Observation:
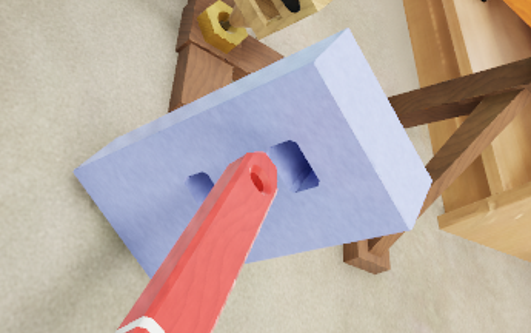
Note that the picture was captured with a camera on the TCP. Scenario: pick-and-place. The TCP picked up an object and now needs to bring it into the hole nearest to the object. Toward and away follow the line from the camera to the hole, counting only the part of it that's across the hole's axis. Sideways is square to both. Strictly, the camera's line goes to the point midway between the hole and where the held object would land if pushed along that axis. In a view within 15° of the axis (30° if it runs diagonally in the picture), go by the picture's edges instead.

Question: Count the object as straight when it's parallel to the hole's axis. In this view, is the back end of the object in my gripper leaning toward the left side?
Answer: No
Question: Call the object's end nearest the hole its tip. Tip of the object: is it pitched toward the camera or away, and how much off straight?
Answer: Away, 14°
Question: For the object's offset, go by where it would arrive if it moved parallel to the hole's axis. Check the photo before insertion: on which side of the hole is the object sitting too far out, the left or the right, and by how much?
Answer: The left, 10.0 mm
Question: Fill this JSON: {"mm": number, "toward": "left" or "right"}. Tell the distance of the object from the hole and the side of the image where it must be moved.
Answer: {"mm": 10.0, "toward": "right"}
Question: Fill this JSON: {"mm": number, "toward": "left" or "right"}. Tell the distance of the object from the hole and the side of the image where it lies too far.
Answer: {"mm": 10.0, "toward": "left"}
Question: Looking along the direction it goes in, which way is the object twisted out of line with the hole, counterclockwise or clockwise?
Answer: It's twisted 6° counterclockwise out of line.
